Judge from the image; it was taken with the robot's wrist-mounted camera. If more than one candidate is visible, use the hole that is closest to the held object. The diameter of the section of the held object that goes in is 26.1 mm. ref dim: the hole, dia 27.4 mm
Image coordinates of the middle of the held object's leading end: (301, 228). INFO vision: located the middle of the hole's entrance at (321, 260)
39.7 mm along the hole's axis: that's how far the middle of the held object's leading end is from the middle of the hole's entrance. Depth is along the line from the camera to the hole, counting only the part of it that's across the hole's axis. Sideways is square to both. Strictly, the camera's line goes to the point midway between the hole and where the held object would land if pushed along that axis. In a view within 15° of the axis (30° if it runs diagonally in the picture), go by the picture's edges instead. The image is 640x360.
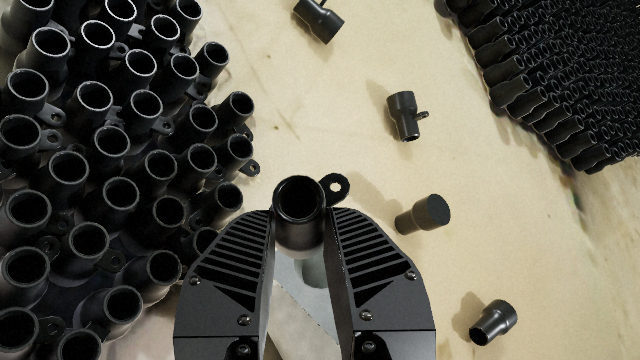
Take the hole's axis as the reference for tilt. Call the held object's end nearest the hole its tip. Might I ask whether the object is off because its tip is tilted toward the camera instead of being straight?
No

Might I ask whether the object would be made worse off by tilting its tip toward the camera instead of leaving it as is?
No

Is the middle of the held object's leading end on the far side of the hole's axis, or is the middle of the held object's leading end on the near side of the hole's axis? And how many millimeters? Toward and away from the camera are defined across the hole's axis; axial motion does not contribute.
Far side, 5 mm

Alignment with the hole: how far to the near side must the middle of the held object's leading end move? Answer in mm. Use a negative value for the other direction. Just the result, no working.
5

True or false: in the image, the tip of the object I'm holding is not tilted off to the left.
False

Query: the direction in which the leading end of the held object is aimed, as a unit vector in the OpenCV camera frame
[-0.01, 0.34, 0.94]

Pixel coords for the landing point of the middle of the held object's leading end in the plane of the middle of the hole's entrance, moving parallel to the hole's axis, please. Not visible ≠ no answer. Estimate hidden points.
(315, 252)

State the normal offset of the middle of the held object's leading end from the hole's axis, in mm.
5 mm
